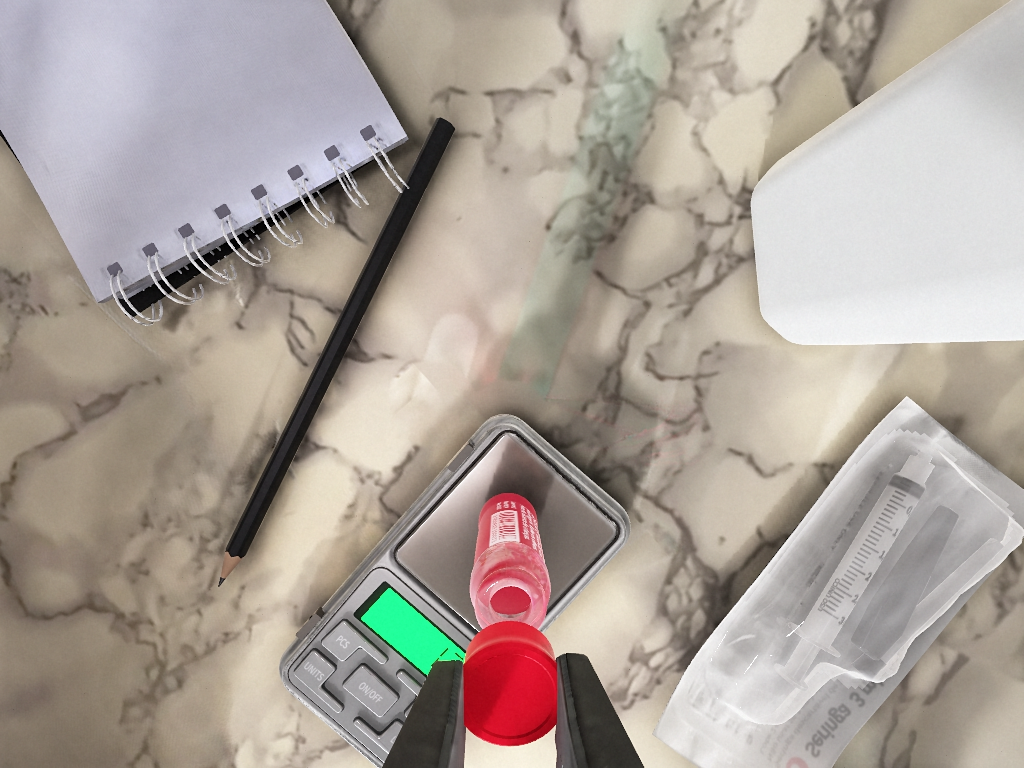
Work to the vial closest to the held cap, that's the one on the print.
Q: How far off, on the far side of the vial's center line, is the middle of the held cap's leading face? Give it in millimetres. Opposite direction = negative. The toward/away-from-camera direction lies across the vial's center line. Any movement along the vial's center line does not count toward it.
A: -0.2
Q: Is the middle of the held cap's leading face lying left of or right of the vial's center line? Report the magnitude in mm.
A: 0.5 mm left
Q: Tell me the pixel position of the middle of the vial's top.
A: [510, 608]
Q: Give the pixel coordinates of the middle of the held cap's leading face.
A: [509, 662]
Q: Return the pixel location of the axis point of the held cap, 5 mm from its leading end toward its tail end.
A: [510, 680]
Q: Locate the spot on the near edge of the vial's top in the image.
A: [509, 572]
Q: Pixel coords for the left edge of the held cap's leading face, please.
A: [464, 663]
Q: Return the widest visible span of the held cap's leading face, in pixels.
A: 90
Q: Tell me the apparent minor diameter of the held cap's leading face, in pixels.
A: 84
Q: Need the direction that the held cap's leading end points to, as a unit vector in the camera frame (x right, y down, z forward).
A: [-0.01, -0.12, 0.99]
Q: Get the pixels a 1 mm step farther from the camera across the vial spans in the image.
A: 4.5
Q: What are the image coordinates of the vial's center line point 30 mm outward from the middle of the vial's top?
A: [513, 696]
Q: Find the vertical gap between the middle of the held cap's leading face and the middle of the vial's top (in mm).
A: 20.7
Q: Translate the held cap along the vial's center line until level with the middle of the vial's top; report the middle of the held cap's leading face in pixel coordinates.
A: [508, 607]
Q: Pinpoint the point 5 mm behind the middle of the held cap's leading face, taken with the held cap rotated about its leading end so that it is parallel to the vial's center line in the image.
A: [510, 679]
